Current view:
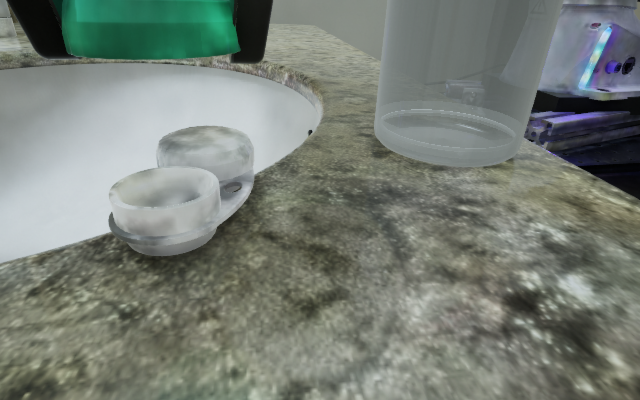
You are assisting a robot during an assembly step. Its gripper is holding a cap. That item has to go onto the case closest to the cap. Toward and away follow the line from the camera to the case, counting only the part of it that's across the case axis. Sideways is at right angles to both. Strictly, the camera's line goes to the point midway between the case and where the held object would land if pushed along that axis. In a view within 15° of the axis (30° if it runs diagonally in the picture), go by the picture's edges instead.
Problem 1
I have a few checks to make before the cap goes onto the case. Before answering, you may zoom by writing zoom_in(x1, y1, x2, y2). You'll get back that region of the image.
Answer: zoom_in(0, 0, 360, 360)
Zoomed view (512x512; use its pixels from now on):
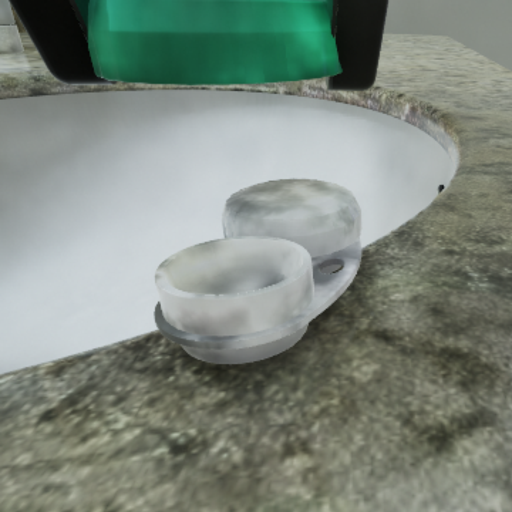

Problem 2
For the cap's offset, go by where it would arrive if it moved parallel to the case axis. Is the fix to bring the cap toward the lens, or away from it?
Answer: Away from the lens, 12.1 mm.

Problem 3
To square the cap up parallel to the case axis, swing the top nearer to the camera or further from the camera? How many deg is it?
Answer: Nearer, 2 degrees

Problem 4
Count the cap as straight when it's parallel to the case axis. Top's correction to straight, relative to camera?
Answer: 2° toward the camera.
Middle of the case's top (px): [235, 263]
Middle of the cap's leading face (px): [228, 71]
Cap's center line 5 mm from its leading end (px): [222, 32]
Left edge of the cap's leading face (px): [97, 74]
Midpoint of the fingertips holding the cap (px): [217, 31]
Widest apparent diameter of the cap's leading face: 249 px
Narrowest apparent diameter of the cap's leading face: 23 px
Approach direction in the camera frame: [-0.04, 0.89, 0.46]
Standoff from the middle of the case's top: 34.6 mm
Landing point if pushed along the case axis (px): [259, 290]
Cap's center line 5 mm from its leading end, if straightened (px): [223, 32]
